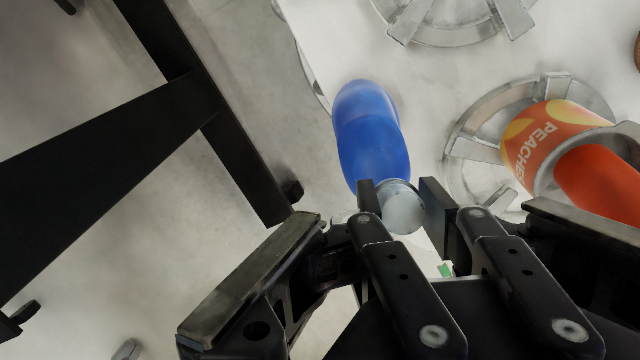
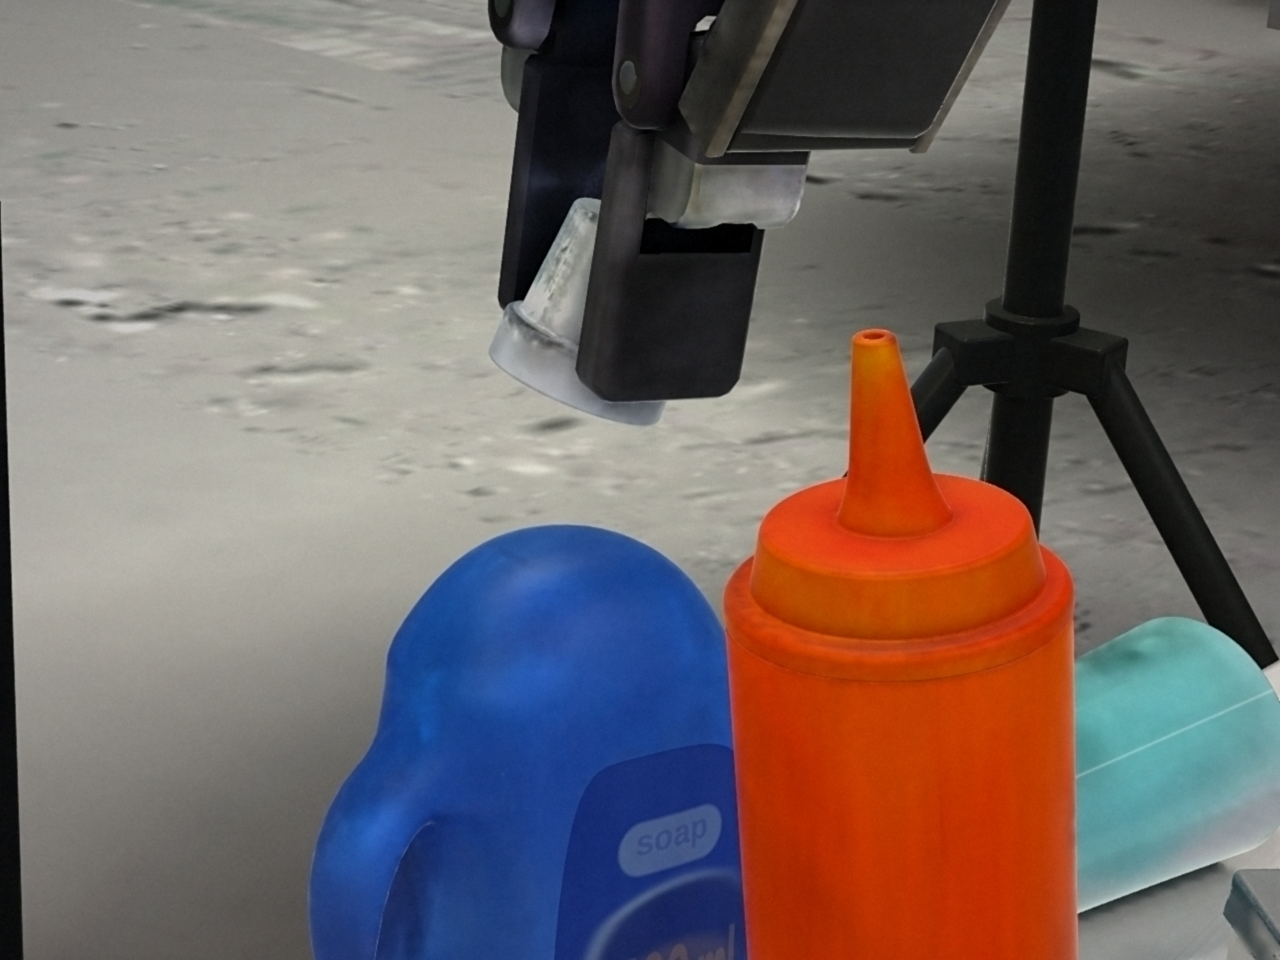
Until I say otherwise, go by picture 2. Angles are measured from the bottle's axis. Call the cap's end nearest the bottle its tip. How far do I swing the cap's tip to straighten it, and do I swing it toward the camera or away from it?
6°, away from the camera
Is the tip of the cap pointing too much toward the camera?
Yes
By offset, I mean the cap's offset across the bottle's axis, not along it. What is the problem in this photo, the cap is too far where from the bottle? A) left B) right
B
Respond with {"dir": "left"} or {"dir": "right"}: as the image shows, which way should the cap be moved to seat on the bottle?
{"dir": "left"}
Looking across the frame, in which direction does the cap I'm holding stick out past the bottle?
To the right.
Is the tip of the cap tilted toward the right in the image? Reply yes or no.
no
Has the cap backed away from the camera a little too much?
No
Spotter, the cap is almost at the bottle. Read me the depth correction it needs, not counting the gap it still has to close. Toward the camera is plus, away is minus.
-3.7 mm
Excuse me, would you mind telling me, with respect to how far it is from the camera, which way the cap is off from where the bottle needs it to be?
Too near the camera
